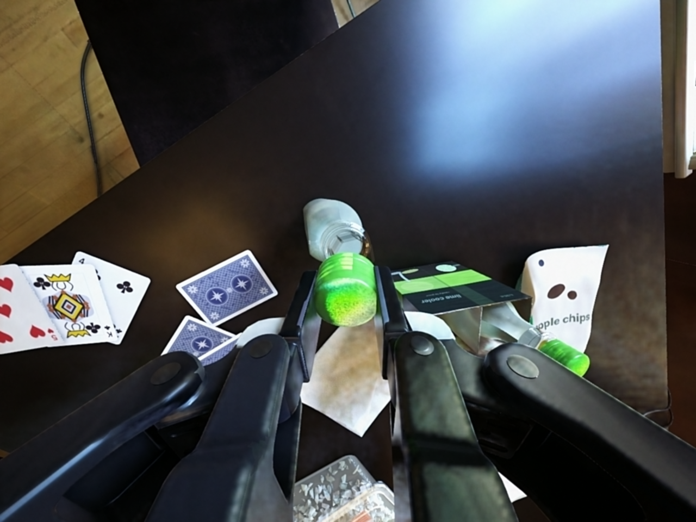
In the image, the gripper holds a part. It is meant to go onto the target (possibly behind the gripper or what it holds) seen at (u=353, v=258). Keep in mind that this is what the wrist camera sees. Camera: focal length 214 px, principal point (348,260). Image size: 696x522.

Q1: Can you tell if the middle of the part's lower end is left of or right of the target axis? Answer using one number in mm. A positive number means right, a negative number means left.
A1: -4

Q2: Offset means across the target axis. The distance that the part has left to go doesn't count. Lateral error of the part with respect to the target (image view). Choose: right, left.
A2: Left

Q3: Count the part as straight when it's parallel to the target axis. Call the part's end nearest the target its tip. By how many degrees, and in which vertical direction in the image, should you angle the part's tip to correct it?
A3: 16° down

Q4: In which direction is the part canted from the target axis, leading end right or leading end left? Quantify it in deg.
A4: 14° right

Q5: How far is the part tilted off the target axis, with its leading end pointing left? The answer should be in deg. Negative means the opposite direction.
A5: -14

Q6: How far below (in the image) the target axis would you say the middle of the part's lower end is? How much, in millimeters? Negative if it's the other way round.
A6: 7

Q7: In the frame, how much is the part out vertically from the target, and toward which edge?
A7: 7 mm, toward the bottom edge
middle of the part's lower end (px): (347,277)
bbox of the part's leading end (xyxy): [318, 251, 376, 298]
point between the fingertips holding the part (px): (346,287)
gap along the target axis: 6 mm
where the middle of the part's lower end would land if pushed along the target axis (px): (344,272)
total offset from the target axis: 8 mm
